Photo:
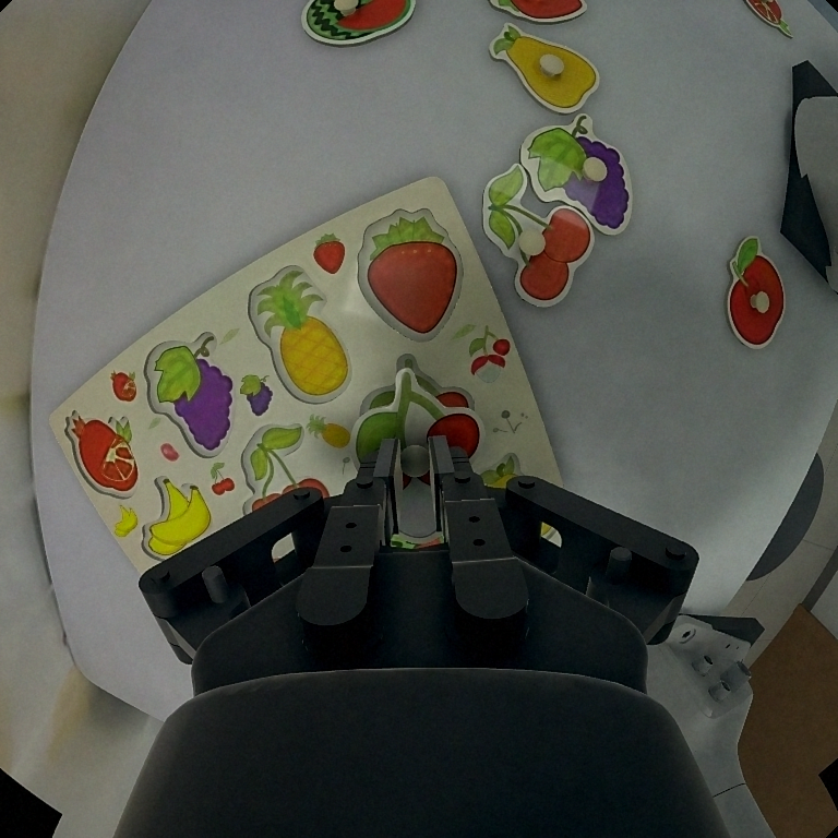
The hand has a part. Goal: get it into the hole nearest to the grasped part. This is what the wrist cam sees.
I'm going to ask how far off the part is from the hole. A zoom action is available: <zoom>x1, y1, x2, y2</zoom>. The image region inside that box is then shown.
<zoom>250, 290, 550, 590</zoom>
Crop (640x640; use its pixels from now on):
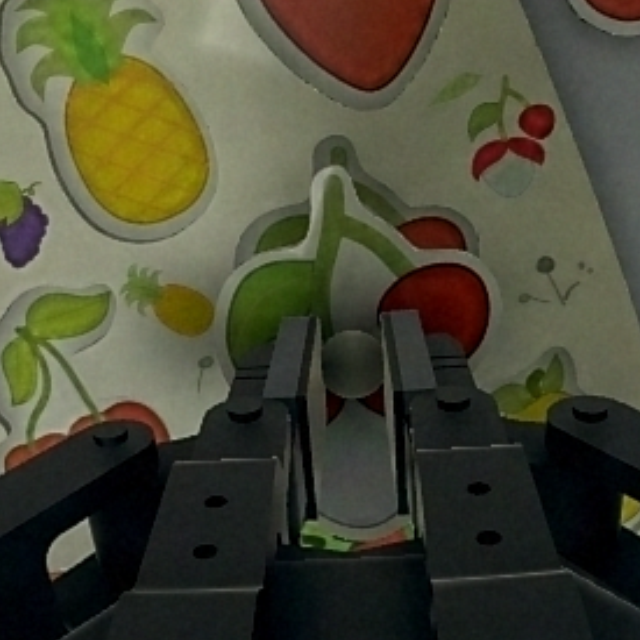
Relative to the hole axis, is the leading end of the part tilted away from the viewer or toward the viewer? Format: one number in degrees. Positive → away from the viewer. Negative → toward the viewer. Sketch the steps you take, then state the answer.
If it were straight, the part would be seen about 23° from end-on
It's seen about 17° from end-on
Its tail end leans 23 - 17 = 6° toward the viewer, so its leading end points away from the viewer
=> 6
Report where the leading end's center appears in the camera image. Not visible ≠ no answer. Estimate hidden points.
(346, 362)
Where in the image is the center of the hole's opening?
(348, 305)
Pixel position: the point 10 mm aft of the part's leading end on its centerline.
(345, 378)
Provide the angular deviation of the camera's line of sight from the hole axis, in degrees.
19°
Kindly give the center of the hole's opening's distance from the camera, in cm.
20.2 cm
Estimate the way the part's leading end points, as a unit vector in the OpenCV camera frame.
[0.00, -0.19, 0.98]
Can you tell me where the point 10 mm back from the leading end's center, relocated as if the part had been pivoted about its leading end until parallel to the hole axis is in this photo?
(345, 383)
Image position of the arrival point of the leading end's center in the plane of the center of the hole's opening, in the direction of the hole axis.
(347, 308)
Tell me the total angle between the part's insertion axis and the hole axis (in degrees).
6°
